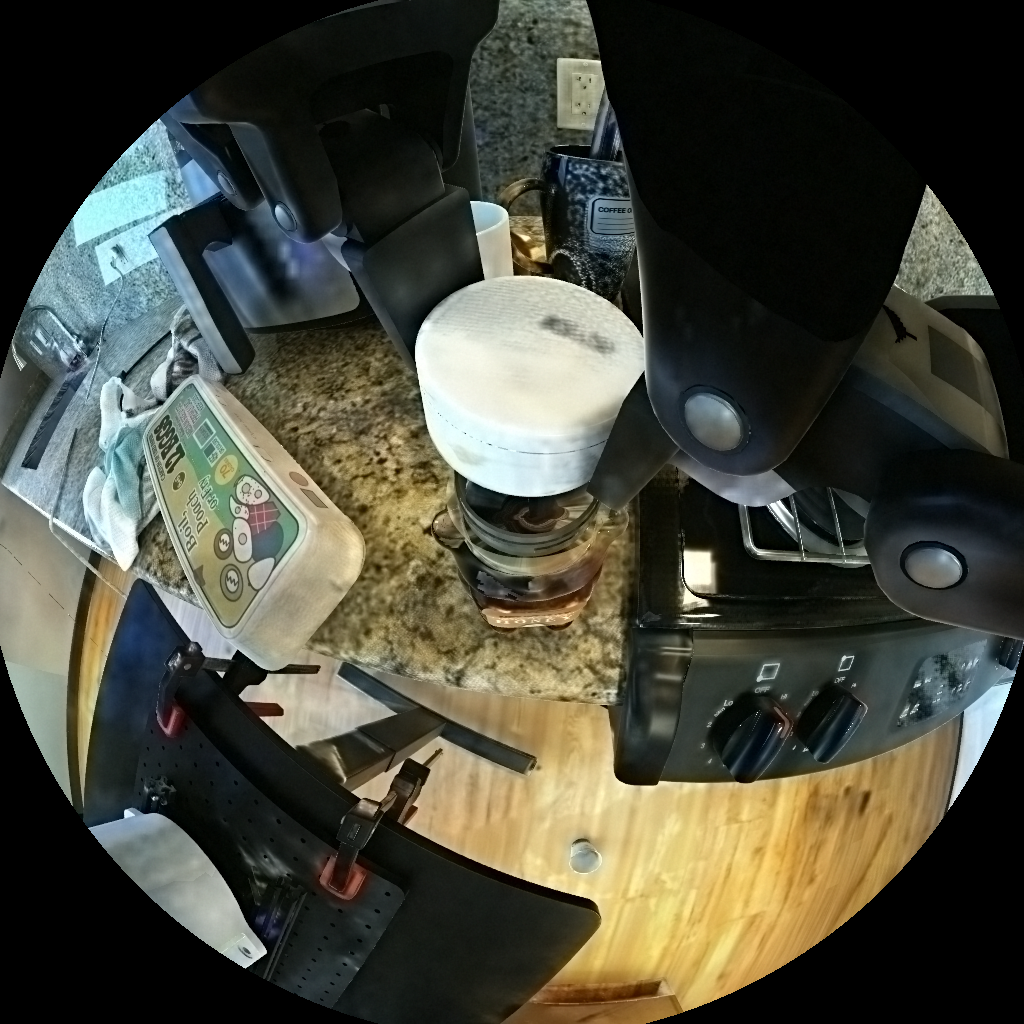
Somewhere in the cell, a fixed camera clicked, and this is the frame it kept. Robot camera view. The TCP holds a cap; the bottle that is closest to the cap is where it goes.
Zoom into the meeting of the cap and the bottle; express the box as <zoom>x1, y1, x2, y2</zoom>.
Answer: <zoom>360, 220, 750, 610</zoom>
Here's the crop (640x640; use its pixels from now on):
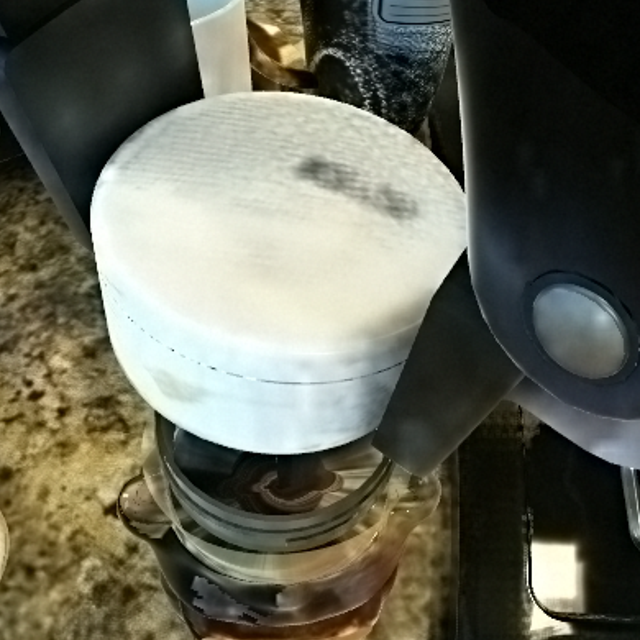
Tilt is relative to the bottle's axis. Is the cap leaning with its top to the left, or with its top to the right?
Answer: Top to the right
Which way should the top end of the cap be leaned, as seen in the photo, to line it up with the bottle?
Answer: Left
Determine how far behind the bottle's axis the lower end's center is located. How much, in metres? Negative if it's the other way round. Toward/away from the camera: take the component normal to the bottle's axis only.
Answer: 0.008
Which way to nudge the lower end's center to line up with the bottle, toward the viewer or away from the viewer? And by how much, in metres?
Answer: Toward, 0.008 m
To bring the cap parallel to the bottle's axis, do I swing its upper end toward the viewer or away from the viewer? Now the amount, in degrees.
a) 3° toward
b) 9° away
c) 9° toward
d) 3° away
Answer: d
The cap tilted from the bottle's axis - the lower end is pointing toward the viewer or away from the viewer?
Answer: Away
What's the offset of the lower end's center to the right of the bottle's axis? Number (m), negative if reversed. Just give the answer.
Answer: 0.000
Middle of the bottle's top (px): (277, 404)
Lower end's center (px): (273, 304)
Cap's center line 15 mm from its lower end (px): (286, 219)
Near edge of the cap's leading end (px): (274, 455)
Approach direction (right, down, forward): [0.05, 0.40, 0.91]
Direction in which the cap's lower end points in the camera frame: [-0.06, 0.35, 0.93]
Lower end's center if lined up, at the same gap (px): (277, 355)
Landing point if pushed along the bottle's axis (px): (274, 355)
